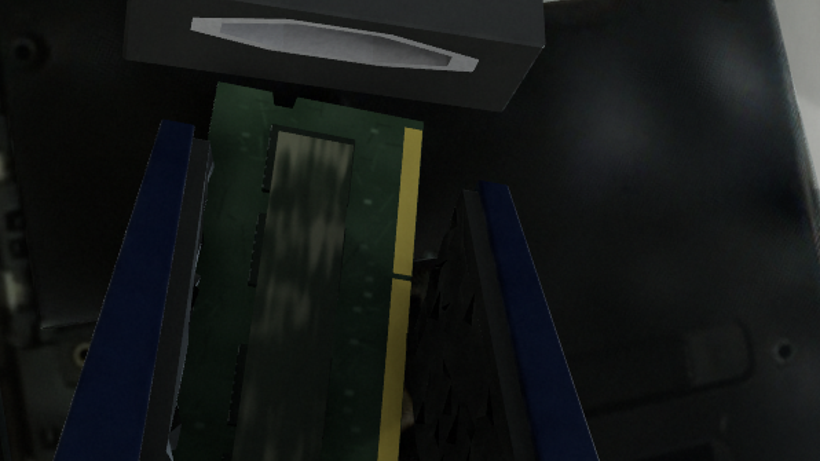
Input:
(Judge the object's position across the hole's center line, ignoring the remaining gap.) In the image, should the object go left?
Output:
No
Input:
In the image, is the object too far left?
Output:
Yes
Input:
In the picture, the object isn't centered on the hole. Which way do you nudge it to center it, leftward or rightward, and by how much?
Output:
Rightward, 1.9 mm
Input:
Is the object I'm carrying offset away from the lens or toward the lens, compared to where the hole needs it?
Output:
It's offset away from the lens.
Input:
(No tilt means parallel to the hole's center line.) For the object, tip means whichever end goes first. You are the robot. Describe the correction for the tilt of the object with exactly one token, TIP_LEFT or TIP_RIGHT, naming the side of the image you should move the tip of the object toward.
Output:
TIP_LEFT
